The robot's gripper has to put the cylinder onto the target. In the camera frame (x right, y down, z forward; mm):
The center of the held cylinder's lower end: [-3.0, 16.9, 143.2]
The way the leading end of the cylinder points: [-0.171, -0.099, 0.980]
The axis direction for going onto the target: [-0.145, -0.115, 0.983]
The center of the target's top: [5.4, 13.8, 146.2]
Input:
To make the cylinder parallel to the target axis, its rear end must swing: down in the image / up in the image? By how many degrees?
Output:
down, 1°
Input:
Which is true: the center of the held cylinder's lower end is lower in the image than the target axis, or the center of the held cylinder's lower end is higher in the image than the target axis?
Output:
lower
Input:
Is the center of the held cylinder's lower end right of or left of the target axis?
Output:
left
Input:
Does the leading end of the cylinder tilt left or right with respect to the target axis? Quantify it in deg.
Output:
left, 1°
